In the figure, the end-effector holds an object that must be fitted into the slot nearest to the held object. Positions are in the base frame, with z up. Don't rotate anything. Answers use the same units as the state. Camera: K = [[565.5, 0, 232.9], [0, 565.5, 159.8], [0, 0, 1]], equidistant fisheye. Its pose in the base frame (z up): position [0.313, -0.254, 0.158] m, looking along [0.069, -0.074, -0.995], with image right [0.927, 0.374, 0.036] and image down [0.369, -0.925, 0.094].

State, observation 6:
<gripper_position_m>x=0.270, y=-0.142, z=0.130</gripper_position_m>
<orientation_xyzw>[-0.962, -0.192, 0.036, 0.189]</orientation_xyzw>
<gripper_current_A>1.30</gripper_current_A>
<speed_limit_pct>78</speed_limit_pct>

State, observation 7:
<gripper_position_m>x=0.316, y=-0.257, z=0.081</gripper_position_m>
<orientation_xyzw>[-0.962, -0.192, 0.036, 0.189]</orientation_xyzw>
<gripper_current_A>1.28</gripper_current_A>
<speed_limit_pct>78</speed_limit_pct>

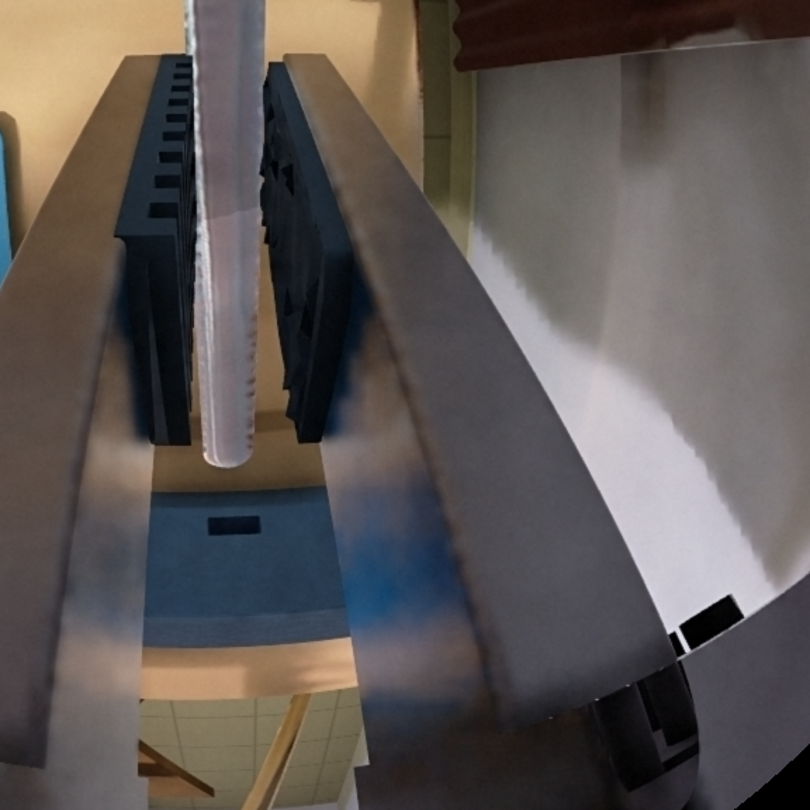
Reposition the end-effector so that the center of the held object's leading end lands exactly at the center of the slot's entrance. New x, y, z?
x=0.329, y=-0.283, z=0.068
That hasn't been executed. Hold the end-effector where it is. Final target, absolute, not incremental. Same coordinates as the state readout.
x=0.316, y=-0.257, z=0.081
